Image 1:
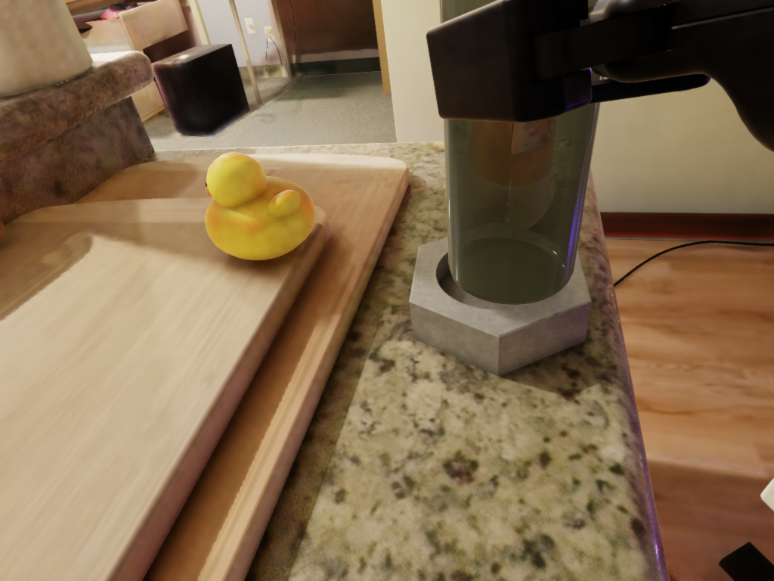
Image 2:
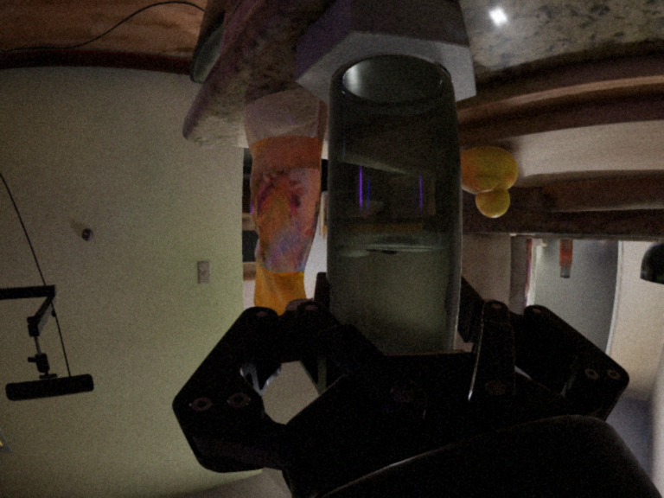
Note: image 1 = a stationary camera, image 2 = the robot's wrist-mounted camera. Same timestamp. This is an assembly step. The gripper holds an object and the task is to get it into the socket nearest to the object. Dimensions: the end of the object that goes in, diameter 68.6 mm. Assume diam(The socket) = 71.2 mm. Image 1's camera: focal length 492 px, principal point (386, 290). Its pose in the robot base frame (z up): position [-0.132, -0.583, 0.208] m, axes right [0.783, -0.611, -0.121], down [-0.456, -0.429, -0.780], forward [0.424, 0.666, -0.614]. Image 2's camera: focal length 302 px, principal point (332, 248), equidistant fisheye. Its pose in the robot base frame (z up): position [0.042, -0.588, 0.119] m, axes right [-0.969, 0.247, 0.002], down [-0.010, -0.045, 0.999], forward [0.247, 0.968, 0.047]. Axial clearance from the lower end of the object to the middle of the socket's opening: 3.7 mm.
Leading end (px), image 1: (509, 272)
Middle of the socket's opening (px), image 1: (496, 270)
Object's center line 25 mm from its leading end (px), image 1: (511, 235)
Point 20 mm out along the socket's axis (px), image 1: (496, 242)
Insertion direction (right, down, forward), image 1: [0.12, 0.78, 0.61]
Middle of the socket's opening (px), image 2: (391, 84)
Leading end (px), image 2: (391, 81)
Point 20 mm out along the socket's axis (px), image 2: (393, 114)
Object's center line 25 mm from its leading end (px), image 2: (393, 121)
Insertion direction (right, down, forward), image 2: [0.00, -1.00, -0.05]
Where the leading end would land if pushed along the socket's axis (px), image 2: (390, 76)
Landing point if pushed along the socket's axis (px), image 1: (508, 277)
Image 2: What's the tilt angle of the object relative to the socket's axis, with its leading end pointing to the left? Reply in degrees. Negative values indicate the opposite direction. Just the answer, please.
-1
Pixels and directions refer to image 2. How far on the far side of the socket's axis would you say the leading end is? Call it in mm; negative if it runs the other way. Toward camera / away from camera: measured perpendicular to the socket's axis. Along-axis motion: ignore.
-10
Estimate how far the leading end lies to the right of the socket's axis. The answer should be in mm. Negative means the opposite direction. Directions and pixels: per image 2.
0
